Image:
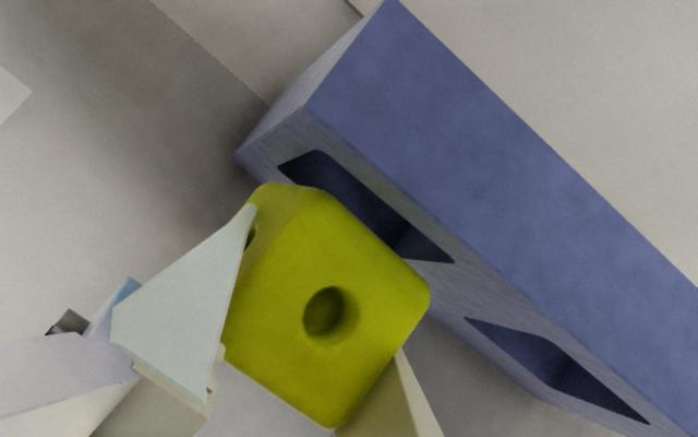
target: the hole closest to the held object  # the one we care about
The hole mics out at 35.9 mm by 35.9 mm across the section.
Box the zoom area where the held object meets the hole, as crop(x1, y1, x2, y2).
crop(160, 0, 530, 370)
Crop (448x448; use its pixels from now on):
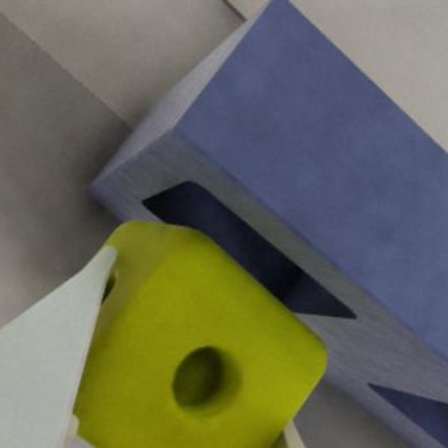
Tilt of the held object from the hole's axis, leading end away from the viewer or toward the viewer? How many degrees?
1.4 deg toward
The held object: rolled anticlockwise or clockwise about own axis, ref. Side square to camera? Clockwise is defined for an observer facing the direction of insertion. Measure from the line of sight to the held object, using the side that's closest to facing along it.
Clockwise
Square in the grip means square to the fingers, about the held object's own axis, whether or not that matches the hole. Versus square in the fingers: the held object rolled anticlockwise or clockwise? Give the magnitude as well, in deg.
8.1 deg clockwise
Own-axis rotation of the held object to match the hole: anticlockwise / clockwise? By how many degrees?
8.6 deg anticlockwise
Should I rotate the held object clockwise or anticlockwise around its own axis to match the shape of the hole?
Anticlockwise
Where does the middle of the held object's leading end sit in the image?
(227, 279)
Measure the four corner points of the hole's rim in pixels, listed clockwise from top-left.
(138, 201), (192, 178), (363, 320), (274, 310)
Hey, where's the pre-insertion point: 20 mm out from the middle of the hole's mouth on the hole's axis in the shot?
(174, 347)
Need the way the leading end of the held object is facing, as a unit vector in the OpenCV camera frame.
[0.59, -0.78, 0.19]
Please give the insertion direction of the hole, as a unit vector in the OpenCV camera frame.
[0.56, -0.80, 0.22]
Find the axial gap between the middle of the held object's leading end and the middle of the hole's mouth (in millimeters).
4.8
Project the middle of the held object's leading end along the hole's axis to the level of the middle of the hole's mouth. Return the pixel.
(242, 257)
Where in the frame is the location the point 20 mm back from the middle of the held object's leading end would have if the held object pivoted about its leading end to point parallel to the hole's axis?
(161, 372)
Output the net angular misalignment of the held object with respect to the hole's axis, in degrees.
2.1
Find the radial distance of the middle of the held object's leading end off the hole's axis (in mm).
0.6
